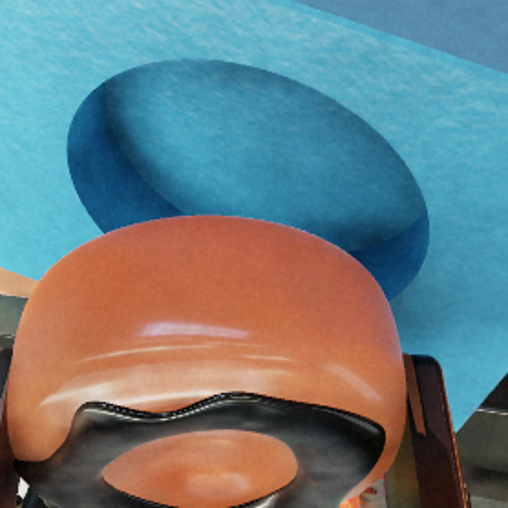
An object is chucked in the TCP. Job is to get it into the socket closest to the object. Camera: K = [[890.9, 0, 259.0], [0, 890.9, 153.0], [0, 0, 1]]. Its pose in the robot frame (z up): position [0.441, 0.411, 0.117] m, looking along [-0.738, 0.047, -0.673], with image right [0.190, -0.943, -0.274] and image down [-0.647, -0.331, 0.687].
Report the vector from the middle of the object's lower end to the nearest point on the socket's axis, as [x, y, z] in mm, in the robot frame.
[13.5, 1.4, 0.0]

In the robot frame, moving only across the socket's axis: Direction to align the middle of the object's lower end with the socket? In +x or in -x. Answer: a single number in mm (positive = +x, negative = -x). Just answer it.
13.5

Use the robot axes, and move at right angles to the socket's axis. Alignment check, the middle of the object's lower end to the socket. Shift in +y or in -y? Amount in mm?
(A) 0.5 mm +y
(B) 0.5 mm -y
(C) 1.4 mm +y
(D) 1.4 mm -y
C

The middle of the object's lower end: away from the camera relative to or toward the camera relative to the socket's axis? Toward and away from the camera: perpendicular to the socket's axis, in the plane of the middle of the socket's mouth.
away

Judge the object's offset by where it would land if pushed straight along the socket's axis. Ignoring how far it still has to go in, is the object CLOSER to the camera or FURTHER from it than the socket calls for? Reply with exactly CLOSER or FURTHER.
FURTHER

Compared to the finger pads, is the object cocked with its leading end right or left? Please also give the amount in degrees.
0°

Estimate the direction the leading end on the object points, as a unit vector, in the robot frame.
[-0.06, 0.30, -0.95]

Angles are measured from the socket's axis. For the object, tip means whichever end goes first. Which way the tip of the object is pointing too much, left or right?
It points too much to the left.

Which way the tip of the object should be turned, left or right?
It should be turned to the right.

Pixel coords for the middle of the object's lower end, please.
(209, 323)

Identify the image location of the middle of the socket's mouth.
(241, 207)

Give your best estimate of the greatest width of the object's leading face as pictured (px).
358 px

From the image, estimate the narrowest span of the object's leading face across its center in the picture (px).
201 px

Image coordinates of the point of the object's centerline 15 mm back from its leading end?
(208, 407)

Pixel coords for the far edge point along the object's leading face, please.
(178, 409)

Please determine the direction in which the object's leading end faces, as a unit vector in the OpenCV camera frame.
[-0.03, -0.72, 0.70]

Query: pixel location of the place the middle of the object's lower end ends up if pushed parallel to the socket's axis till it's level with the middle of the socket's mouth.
(235, 256)

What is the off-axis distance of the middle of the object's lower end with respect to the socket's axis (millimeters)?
13.6 mm
